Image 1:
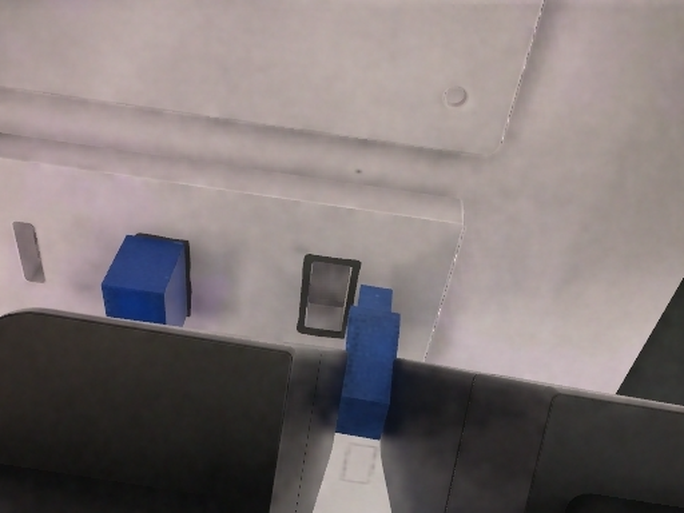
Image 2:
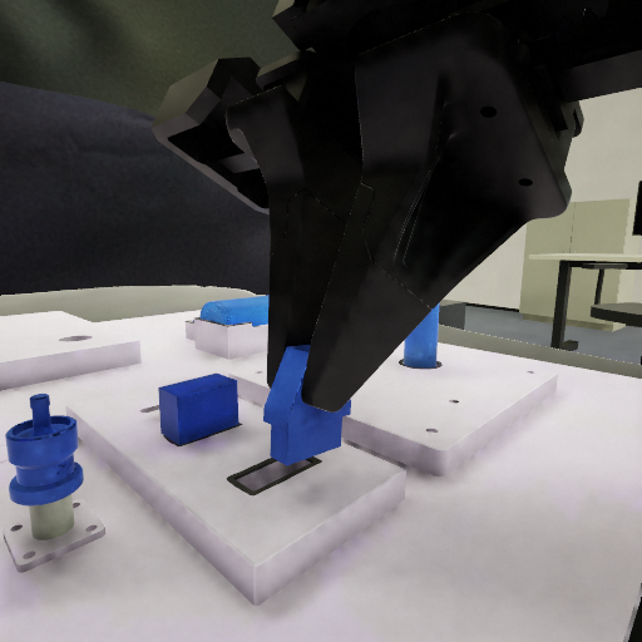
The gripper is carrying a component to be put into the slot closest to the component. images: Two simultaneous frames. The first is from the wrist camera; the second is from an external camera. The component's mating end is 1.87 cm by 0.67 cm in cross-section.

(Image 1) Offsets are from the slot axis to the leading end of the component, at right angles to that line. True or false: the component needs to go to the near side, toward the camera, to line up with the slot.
False
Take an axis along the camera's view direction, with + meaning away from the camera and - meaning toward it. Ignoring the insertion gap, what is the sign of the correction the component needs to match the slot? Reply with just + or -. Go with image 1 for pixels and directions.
+
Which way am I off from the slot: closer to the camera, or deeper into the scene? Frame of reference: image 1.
Closer to the camera.
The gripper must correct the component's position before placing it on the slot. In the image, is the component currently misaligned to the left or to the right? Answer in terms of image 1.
To the right
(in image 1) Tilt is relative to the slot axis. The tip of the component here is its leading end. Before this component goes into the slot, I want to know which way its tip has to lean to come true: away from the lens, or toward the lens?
Toward the lens
